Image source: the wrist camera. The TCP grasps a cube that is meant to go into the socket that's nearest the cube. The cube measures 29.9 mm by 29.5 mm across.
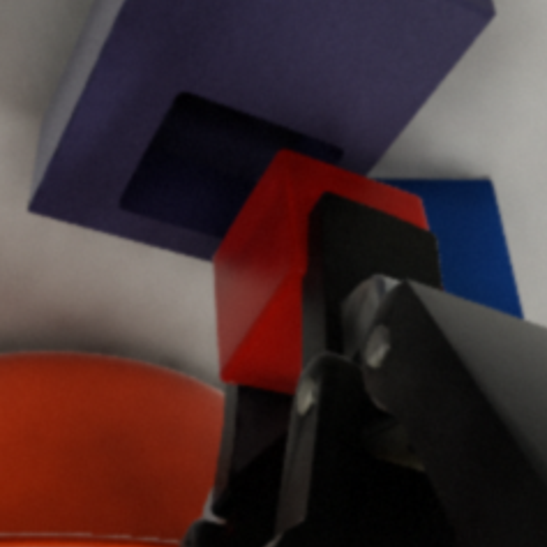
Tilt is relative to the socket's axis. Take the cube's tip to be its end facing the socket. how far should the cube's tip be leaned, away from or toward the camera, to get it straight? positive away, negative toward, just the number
-5°
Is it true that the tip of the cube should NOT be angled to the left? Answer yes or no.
yes
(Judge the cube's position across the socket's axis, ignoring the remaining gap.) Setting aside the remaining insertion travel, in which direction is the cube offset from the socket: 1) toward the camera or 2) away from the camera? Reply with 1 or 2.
2
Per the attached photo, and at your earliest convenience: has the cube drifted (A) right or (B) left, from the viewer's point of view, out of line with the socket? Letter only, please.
A
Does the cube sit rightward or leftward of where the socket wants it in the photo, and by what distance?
Rightward, 15 mm
